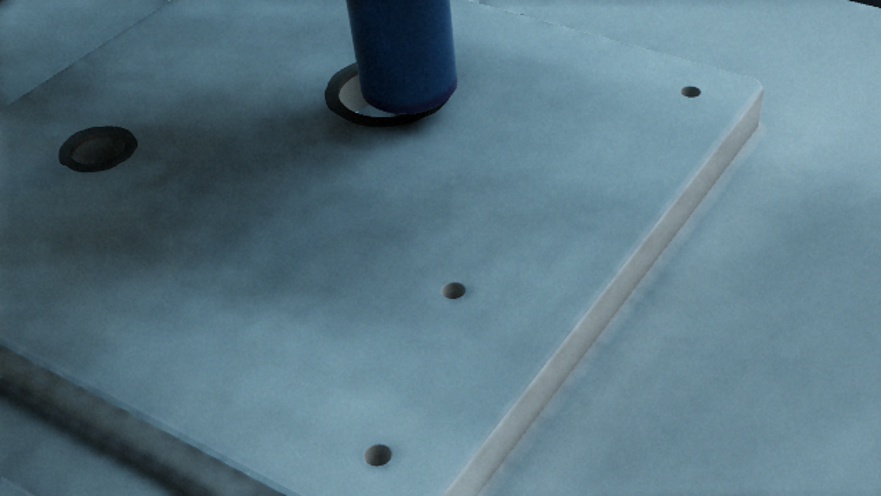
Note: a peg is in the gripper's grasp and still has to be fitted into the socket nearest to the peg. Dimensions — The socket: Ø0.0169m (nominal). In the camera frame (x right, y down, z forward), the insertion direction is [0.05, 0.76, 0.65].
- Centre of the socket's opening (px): (388, 88)
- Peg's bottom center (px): (409, 86)
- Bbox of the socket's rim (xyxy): [338, 62, 438, 117]
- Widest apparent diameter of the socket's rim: 100 px
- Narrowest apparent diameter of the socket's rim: 54 px
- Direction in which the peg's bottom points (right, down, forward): [0.09, 0.72, 0.69]
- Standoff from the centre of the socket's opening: 4.0 mm
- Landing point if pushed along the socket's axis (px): (411, 106)
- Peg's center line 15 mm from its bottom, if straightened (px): (403, 5)
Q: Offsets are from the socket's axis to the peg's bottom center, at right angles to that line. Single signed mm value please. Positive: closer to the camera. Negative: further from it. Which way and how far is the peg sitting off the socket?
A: 6.0
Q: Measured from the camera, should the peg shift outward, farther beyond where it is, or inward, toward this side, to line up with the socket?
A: Outward
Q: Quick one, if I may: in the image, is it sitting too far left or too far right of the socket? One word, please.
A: right
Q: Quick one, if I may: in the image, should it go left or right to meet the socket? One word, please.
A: left
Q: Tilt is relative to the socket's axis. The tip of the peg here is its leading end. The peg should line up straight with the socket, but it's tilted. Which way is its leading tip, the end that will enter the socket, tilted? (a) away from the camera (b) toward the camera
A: a
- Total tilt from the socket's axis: 4°
